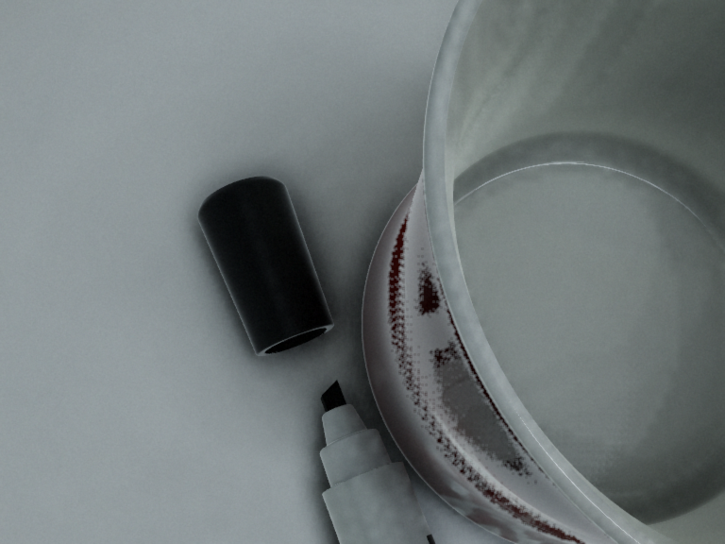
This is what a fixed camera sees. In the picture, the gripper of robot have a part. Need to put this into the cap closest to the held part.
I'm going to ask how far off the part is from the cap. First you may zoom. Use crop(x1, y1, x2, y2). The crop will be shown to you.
crop(180, 294, 430, 544)
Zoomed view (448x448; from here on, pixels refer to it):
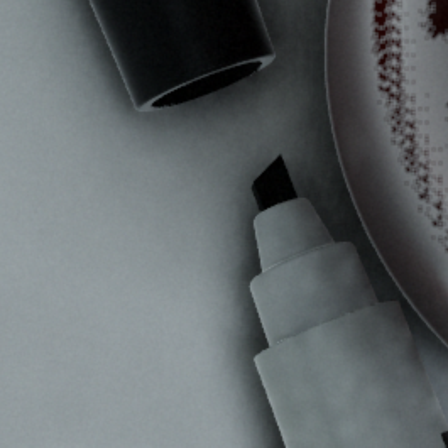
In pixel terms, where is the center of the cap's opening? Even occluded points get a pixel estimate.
(206, 83)
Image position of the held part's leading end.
(266, 161)
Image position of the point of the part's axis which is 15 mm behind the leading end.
(315, 288)
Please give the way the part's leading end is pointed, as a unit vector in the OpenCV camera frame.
[-0.37, -0.87, 0.33]
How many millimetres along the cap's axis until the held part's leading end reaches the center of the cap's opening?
10 mm
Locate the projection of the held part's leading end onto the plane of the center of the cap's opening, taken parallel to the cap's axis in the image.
(234, 75)
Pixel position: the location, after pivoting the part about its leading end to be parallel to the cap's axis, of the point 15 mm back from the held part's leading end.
(315, 289)
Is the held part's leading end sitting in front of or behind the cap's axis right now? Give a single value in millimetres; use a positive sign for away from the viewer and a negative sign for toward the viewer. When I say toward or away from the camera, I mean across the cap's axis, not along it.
2
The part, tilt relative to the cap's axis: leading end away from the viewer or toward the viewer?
away
